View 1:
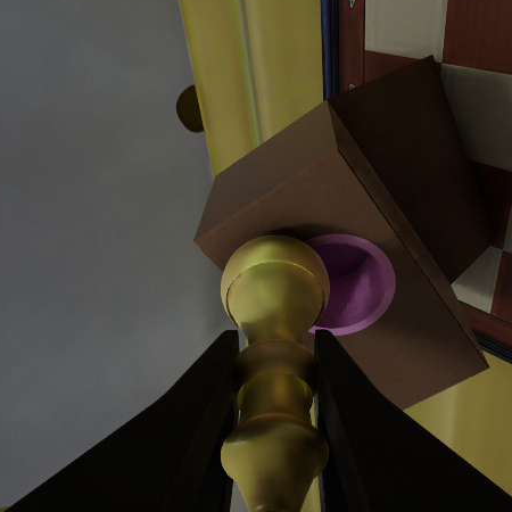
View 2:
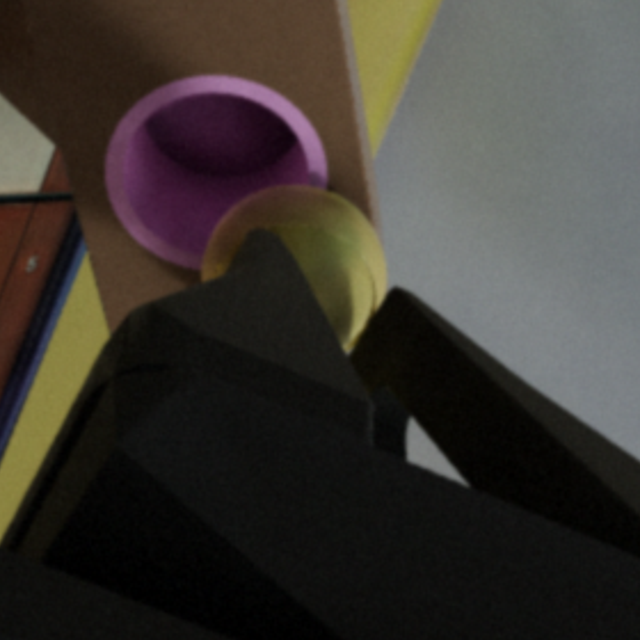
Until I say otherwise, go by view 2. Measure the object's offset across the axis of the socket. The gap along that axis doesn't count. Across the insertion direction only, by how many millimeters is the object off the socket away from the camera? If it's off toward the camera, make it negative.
+10.8 mm
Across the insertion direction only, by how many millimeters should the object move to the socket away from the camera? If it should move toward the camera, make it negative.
-10.8 mm
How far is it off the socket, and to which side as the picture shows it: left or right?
11.8 mm to the right
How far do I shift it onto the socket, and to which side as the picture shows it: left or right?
11.8 mm to the left
